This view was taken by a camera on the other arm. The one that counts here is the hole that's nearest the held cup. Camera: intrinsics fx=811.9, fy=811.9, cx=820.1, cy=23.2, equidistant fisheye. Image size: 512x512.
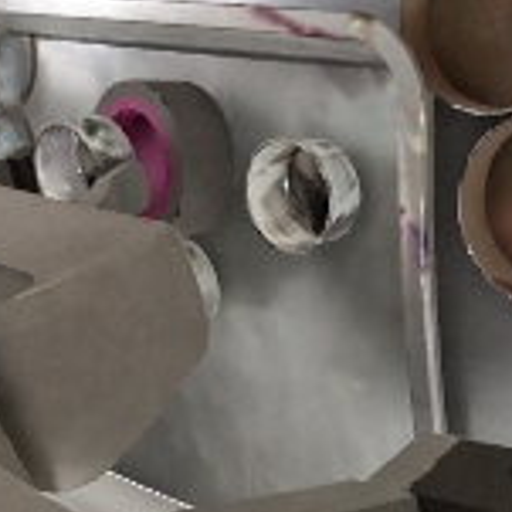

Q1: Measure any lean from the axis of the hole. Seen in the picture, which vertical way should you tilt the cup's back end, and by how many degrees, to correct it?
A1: Up, 11°

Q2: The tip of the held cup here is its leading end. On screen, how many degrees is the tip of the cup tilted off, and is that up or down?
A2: 11°, up
